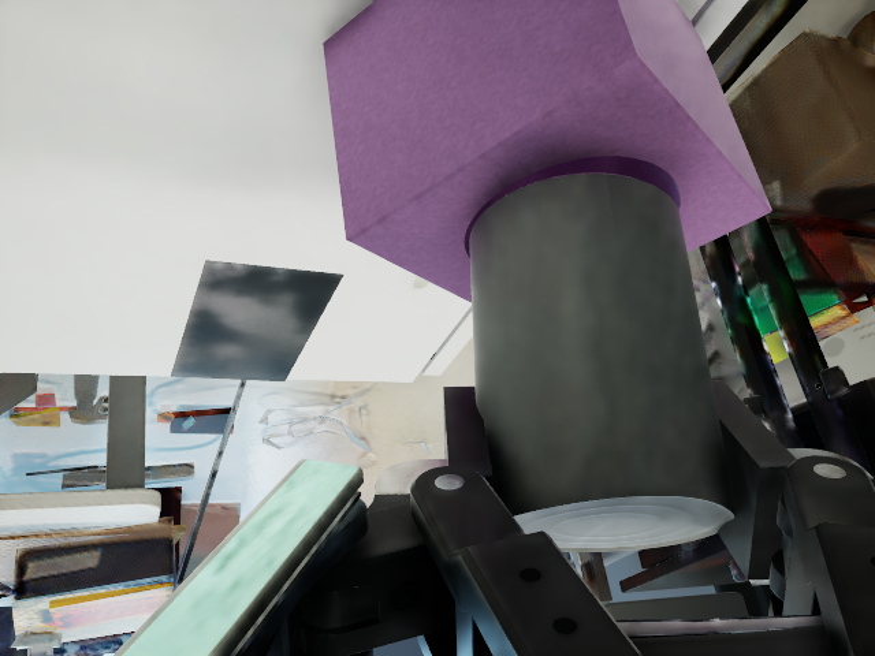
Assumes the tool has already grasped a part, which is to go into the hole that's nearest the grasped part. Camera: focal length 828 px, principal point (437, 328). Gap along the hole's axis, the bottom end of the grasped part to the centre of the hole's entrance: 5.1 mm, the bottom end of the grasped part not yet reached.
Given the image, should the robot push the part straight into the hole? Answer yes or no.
No. Swing the part's back end 7° right, pivoting on its leading end. Shift the part 0.0058 m farther from the camera. Then guide it straight in.
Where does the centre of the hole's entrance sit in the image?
(571, 227)
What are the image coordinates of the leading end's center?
(572, 233)
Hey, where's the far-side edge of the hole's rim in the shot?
(585, 278)
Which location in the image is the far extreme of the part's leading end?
(586, 282)
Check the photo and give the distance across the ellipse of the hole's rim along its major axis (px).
222 px
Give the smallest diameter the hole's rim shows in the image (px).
116 px
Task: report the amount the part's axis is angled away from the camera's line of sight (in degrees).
58°
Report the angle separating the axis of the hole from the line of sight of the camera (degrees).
58°
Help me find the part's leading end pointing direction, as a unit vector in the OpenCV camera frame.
[-0.03, -0.89, 0.45]
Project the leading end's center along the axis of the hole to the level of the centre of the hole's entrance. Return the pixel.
(567, 213)
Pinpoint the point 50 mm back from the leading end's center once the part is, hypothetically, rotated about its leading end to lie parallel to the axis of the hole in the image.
(634, 457)
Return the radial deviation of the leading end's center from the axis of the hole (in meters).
0.0058 m
